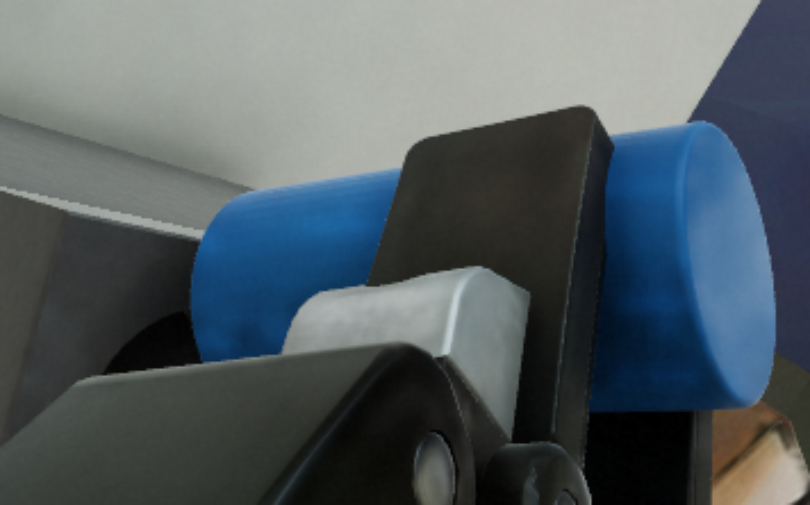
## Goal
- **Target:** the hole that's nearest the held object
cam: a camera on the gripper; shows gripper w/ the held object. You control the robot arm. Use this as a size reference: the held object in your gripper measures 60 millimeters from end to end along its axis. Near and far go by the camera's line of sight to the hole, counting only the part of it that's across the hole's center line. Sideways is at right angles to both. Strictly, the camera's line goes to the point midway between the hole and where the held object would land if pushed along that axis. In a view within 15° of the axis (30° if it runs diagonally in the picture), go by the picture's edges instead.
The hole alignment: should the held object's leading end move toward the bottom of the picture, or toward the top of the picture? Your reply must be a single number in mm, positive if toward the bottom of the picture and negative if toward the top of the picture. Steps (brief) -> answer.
Leading end at (264, 303), hole at (188, 421)
Gap along the axis ≈ 9.6 mm
Pushed straight in, it lands at (222, 288)
Its miss has a component of 135.8 px toward the top of the picture
Scale that way ≈ 7.87 px/mm
Offset = 135.8 / 7.87 = 17.3 mm
=> 17.3

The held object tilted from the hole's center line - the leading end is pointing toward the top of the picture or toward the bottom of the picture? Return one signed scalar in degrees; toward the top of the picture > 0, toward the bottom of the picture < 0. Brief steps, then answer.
Leading end at (264, 303)
50 mm back along its center line: (637, 268)
If it were straight, that would be at (572, 407)
The difference has a component of 163.6 px toward the top of the picture
At about 10.01 px/mm, that's 163.6 / 10.01 = 16.3 mm
Its rear end leans asin(16.3 / 50) = 19° that way, so its leading end points toward the bottom of the picture
=> -19

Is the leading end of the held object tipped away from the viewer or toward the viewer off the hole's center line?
toward
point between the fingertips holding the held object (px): (566, 231)
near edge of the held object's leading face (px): (191, 259)
